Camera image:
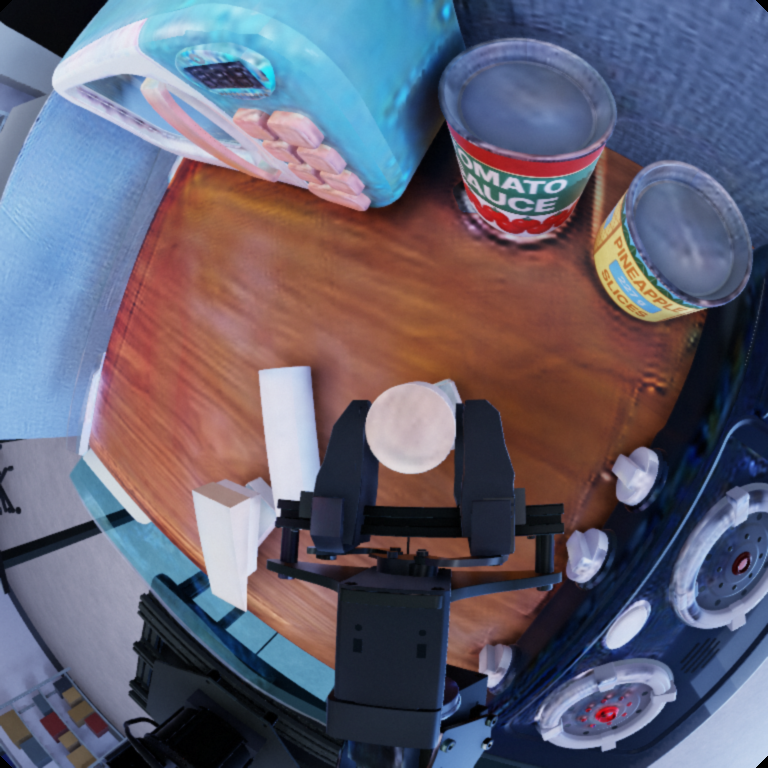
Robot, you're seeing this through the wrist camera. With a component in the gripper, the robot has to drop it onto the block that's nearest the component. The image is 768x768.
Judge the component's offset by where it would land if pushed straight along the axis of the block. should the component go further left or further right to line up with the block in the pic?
further right

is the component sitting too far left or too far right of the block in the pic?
too far left

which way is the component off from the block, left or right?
left

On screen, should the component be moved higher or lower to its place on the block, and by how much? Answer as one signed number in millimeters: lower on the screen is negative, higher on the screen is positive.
-5 mm

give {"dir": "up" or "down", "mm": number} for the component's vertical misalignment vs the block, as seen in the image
{"dir": "up", "mm": 5}

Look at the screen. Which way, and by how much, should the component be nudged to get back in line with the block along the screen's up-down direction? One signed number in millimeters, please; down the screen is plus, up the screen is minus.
+5 mm

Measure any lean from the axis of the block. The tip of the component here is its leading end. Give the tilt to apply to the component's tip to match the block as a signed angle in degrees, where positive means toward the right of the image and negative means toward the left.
+5.8°
